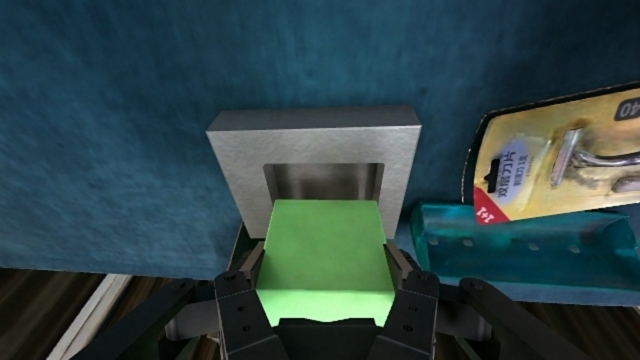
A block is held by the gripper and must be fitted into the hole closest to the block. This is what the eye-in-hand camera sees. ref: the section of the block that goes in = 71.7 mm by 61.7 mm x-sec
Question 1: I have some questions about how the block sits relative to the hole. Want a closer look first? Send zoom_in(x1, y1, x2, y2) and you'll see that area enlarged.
zoom_in(120, 70, 410, 360)
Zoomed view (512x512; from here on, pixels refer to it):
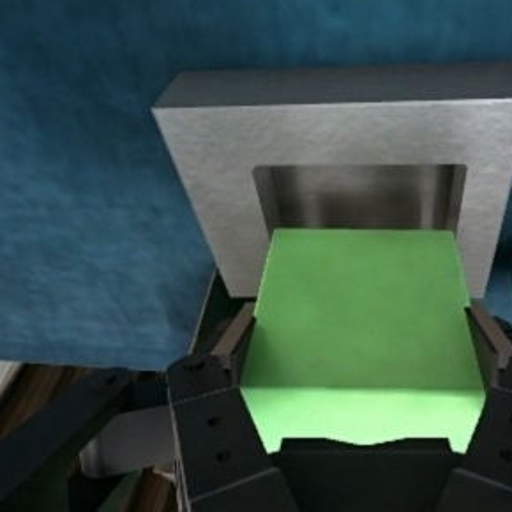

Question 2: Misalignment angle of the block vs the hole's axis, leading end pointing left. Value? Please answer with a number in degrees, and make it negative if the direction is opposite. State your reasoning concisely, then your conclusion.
Leading end at (362, 279)
50 mm back along its center line: (357, 391)
If it were straight, that would be at (357, 396)
The difference has a component of 0.9 px left
At about 2.9 px/mm, that's 0.9 / 2.9 = 0.3 mm
Its back end leans asin(0.3 / 50) = 0° that way
So: 0

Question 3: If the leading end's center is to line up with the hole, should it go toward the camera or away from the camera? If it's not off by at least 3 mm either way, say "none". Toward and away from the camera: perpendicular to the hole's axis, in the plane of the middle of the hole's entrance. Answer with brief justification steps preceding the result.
Leading end at (362, 279), hole at (360, 230)
Gap along the axis ≈ 3.8 mm
Pushed straight in, it lands at (362, 272)
Its miss has a component of 41.6 px away from the camera
Scale that way ≈ 1.56 px/mm
Offset = 41.6 / 1.56 = 26.7 mm
So: Toward

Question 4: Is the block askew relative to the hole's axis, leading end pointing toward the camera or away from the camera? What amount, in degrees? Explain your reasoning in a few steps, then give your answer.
If it were straight, the block would be seen about 53° from end-on
It's seen about 48° from end-on
Its back end leans 53 - 48 = 5° toward the camera, so its leading end points away from the camera
So: Away, 5°

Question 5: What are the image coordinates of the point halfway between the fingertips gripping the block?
(362, 329)

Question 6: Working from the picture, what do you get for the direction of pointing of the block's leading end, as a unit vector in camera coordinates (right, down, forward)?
[0.05, -0.60, 0.80]

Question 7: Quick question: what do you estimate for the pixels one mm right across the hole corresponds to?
2.5
